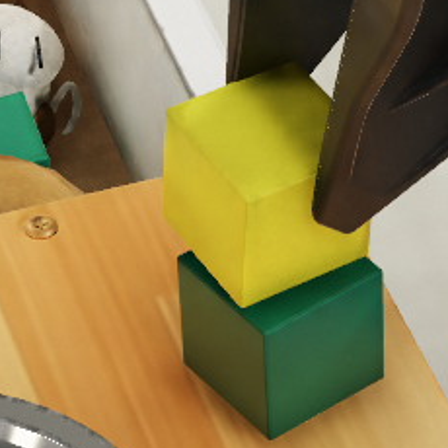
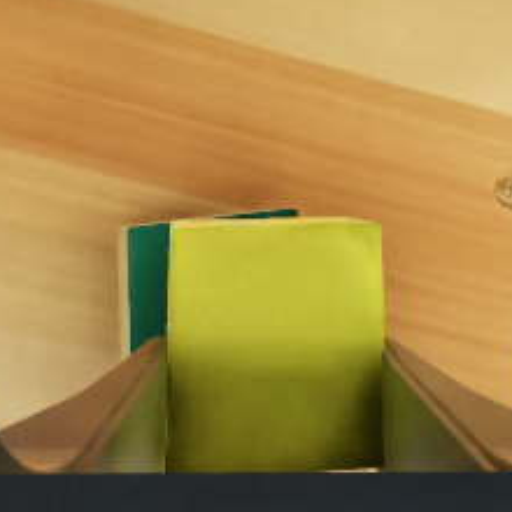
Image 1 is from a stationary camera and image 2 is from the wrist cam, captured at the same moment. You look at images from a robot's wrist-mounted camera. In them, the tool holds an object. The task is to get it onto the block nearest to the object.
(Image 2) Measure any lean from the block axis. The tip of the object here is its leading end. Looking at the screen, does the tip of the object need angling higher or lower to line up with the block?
Lower
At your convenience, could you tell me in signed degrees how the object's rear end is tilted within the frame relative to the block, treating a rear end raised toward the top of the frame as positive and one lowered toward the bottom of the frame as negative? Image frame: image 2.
-2°
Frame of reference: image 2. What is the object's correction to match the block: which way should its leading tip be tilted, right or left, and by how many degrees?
Left, 5 degrees
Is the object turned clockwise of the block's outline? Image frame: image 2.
Yes.
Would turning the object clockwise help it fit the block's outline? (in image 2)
No.
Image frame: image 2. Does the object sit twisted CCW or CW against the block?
It sits twisted 4° CW.
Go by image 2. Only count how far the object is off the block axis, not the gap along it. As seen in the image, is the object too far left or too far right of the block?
Too far right
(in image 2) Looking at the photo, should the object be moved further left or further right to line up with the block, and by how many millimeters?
Further left, 6.1 mm
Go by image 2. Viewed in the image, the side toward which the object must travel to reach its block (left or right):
Left
